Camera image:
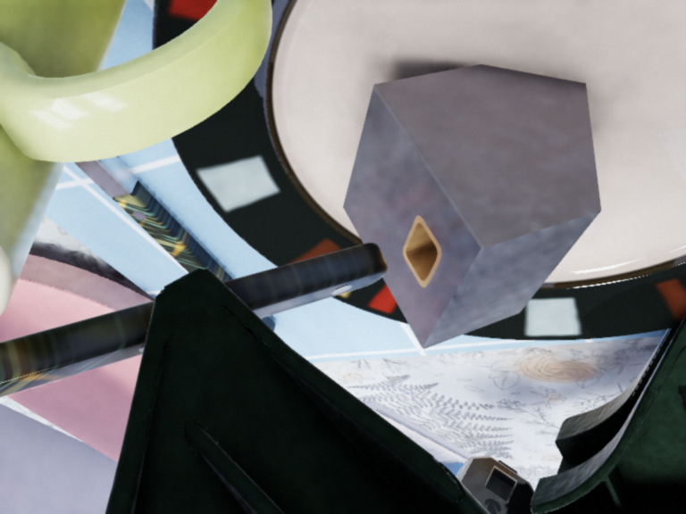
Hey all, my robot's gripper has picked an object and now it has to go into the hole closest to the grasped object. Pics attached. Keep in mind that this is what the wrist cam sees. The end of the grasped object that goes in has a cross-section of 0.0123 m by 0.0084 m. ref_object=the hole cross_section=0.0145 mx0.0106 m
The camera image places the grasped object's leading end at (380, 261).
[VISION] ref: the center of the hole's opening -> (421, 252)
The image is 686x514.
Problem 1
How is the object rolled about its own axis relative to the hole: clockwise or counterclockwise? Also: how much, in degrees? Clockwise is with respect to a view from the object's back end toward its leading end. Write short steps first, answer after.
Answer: Across its leading end, its midline runs from (374, 247) to (386, 275)
Matched to the hole, that would run from (373, 248) to (387, 273)
So it's rolled about 13° clockwise
Answer: clockwise, 13°
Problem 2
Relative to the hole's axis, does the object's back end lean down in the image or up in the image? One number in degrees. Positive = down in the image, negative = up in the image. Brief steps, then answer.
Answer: Leading end at (380, 261)
50 mm back along its center line: (187, 316)
If it were straight, that would be at (186, 320)
The difference has a component of 3.7 px up in the image
At about 4.48 px/mm, that's 3.7 / 4.48 = 0.8 mm
Its back end leans asin(0.8 / 50) = 1° that way, so its leading end points down in the image
Answer: -1
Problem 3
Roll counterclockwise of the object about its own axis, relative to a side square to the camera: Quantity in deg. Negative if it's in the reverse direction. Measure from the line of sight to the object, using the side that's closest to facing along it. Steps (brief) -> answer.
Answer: Across its leading end, its midline runs from (374, 247) to (386, 275)
Square to the camera, that would run from (376, 245) to (384, 276)
So it's rolled about 16° counterclockwise
Answer: 16
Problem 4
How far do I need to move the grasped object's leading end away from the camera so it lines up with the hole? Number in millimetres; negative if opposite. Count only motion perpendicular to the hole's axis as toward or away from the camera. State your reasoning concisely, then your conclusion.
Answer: Leading end at (380, 261), hole at (421, 252)
Gap along the axis ≈ 9.4 mm
Pushed straight in, it lands at (412, 251)
Its miss has a component of 8.2 px farther from the camera
Scale that way ≈ 1.83 px/mm
Offset = 8.2 / 1.83 = 4.5 mm
Answer: -4.5
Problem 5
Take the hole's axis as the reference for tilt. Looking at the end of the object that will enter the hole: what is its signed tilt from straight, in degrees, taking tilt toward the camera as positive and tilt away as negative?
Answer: -3°
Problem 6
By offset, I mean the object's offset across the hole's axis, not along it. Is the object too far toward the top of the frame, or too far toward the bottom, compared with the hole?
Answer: Too far toward the top
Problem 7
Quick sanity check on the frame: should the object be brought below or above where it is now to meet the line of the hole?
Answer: Below
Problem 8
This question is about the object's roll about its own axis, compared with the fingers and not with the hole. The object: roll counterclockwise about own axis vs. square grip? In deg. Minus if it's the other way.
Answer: -13
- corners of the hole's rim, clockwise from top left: (418, 219), (439, 252), (423, 284), (404, 252)
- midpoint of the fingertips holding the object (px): (146, 319)
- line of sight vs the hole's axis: 62°
